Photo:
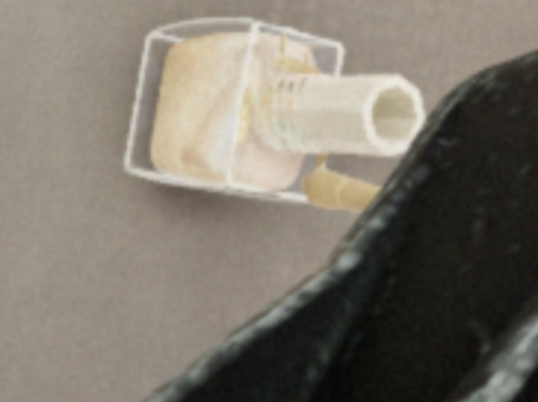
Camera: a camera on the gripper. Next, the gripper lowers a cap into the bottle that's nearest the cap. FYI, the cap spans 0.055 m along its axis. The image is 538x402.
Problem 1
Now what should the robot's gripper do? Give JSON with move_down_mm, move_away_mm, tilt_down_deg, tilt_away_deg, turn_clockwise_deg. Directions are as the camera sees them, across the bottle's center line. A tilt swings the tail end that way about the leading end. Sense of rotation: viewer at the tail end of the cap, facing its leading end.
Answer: {"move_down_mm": -9.6, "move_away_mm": 20.1, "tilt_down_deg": -3, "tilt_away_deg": 5, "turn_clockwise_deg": 0}
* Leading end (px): (307, 185)
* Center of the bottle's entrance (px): (394, 115)
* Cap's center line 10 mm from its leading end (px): (351, 194)
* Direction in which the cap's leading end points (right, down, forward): [-0.51, -0.02, 0.86]
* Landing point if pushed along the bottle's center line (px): (266, 180)
